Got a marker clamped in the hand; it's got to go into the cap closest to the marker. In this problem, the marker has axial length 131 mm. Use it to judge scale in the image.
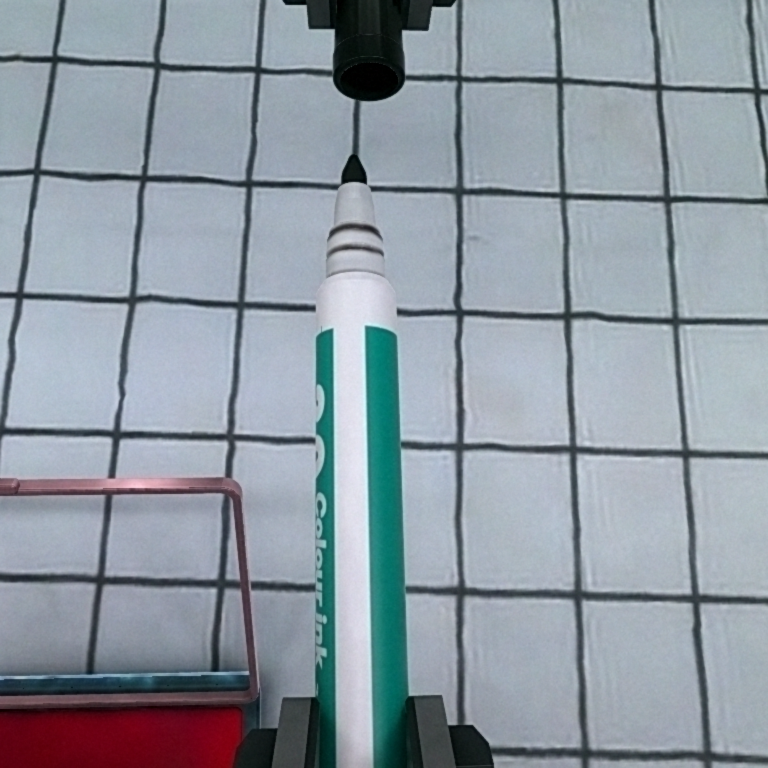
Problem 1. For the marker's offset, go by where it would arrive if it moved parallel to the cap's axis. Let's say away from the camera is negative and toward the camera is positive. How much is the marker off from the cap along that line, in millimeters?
+3.7 mm

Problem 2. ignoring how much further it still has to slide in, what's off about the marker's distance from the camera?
it's too close

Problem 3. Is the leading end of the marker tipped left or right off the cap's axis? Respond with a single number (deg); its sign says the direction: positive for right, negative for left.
0

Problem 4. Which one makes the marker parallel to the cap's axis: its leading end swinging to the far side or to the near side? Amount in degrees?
1 degree to the far side

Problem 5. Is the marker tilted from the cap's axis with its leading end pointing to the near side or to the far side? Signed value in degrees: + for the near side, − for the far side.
1

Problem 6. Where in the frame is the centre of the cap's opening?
(369, 81)

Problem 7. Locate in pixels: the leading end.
(353, 155)

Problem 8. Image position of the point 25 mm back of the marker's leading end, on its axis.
(355, 265)

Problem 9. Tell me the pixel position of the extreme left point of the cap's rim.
(340, 81)

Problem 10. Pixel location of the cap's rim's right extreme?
(398, 81)

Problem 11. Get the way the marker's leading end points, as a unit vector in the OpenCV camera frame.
[-0.02, -0.96, 0.28]

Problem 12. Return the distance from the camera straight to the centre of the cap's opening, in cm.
21.0 cm

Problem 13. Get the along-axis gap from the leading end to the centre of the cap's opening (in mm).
20.9

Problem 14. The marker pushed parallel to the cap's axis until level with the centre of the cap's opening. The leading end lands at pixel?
(352, 70)

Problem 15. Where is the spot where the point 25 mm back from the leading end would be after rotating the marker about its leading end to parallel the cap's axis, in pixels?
(354, 264)
